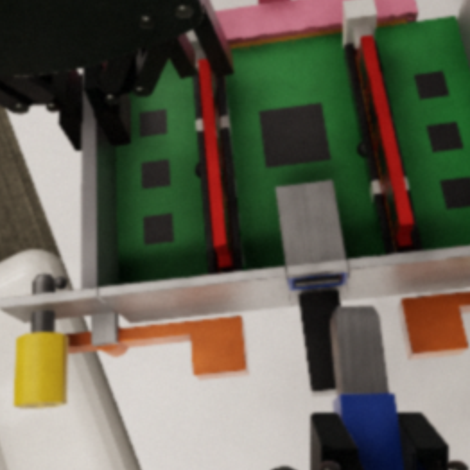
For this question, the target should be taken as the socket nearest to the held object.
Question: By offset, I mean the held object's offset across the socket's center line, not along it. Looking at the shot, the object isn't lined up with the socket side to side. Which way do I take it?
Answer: Left
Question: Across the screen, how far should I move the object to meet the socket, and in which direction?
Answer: 8 mm to the left
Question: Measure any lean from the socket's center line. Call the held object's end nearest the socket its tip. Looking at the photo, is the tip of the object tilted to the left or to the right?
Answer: To the right.
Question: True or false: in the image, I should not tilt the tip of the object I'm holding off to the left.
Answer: False
